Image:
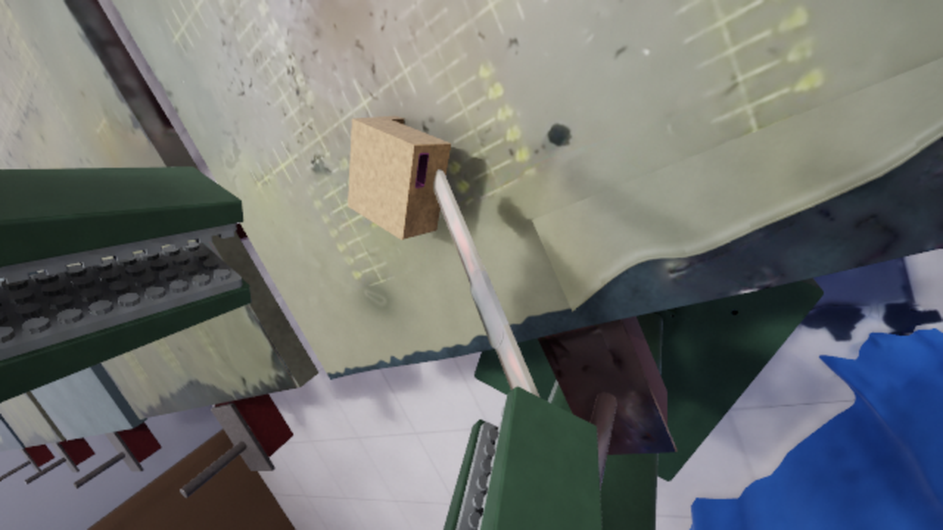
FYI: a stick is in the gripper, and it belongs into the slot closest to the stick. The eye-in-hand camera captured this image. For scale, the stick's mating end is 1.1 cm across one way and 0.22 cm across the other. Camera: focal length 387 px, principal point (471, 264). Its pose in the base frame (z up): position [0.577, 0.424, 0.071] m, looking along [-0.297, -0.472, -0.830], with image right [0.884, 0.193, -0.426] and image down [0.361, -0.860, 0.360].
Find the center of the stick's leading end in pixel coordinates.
(436, 176)

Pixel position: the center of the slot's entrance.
(422, 170)

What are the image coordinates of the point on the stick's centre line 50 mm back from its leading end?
(474, 268)

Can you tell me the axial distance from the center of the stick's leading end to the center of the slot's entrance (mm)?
9.2 mm

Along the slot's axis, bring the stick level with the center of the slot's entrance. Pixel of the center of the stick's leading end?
(421, 170)

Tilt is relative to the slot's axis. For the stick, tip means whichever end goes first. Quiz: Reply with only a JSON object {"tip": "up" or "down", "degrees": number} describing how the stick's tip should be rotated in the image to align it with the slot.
{"tip": "down", "degrees": 28}

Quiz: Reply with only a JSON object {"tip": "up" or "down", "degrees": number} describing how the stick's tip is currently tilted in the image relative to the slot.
{"tip": "up", "degrees": 28}

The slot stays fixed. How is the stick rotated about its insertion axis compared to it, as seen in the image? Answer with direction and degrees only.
counterclockwise 9 degrees

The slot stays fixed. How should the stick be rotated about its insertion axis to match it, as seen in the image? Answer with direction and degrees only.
clockwise 9 degrees

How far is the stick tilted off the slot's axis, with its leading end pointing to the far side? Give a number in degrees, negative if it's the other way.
16

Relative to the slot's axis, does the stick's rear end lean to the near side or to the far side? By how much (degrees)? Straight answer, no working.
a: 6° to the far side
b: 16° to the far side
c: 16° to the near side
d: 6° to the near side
c

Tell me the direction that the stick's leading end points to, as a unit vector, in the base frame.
[-0.72, 0.33, -0.61]

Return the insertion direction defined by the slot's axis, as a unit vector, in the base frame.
[-0.97, 0.00, -0.26]

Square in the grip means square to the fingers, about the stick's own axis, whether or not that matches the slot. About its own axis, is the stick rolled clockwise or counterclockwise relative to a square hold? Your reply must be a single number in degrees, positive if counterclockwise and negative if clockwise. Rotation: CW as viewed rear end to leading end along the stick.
11

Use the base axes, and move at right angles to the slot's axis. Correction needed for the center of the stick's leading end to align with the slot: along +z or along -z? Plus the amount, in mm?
-z, 0.1 mm

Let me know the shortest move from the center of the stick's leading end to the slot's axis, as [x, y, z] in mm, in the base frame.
[0.0, -0.3, -0.1]

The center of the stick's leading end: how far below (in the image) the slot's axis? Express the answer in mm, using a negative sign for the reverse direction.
-0.2

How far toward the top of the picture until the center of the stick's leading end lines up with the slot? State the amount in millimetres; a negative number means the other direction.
-0.2
